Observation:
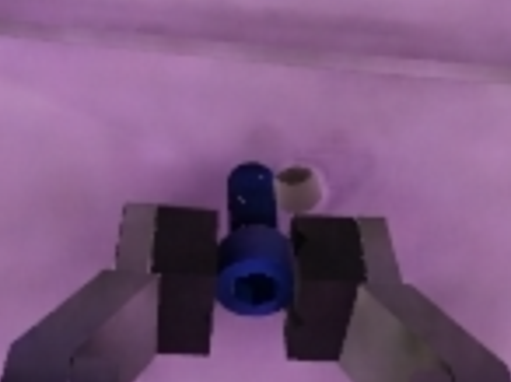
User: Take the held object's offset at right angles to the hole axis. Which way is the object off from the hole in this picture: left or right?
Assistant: left
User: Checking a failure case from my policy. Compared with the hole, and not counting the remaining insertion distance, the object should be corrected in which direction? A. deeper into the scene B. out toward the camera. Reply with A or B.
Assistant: A
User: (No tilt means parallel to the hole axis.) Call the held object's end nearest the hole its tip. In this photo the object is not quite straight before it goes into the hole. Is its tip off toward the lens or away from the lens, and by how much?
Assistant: Toward the lens, 15.8°
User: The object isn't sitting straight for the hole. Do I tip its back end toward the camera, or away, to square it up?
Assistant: Toward
